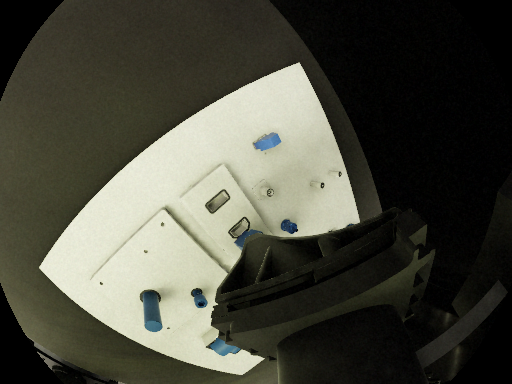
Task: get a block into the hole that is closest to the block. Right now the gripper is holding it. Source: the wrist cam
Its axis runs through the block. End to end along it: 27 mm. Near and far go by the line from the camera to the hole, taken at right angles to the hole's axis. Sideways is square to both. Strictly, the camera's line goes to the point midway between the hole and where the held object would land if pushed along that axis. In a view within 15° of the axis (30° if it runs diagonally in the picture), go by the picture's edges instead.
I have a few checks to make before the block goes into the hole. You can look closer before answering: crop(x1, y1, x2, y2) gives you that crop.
crop(190, 180, 290, 280)
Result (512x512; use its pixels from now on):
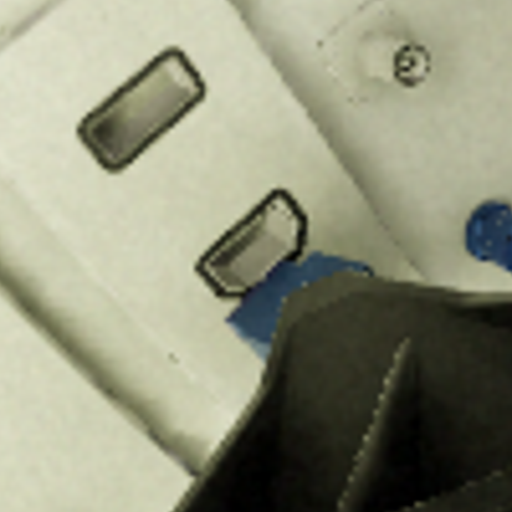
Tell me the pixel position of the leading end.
[263, 303]
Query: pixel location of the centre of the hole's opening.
[257, 250]
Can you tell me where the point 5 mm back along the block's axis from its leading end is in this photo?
[278, 308]
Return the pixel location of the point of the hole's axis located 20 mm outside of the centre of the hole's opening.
[305, 286]
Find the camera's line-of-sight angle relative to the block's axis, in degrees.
35
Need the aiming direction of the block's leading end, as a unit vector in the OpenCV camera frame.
[-0.60, 0.02, 0.80]
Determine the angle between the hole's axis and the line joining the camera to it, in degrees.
32
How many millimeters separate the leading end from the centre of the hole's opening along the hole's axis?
7 mm
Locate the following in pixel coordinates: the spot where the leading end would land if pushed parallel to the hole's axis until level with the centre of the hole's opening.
[248, 290]
